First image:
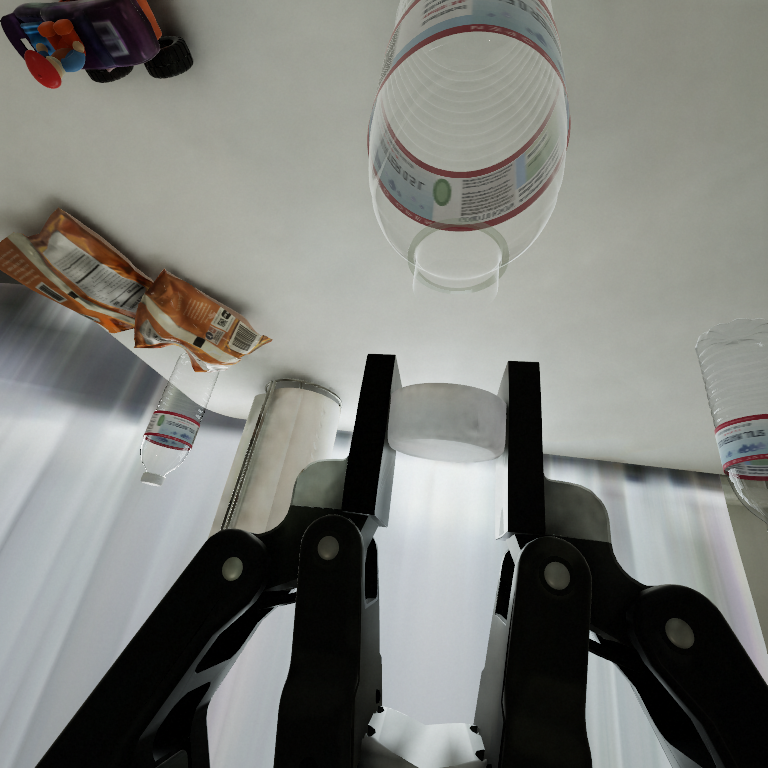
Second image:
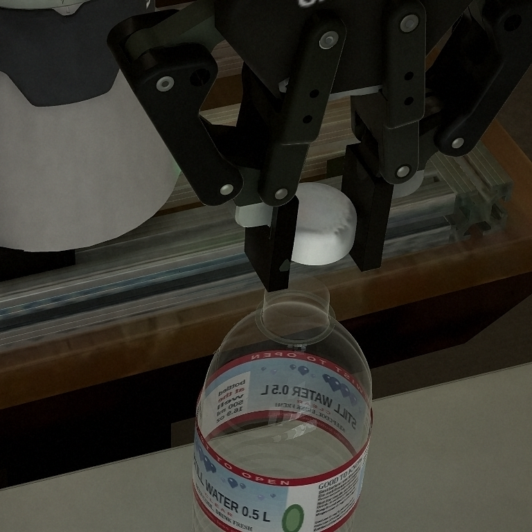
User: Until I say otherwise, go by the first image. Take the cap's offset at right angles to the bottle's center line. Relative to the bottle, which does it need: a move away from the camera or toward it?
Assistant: toward
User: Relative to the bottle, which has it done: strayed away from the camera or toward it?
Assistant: away
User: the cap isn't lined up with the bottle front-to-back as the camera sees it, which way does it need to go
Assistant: forward, toward the camera
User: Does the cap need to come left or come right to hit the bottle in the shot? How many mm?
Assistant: Left, 0.6 mm
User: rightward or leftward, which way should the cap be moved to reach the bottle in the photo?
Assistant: leftward
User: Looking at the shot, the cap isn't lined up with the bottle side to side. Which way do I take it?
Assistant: Left
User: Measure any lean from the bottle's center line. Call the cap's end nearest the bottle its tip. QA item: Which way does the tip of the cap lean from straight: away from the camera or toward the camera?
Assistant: The tip leans 5° toward the camera.
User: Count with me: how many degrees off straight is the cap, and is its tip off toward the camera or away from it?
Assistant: 5 degrees, toward the camera.
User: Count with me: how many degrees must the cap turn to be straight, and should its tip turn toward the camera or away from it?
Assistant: 5 degrees, away from the camera.
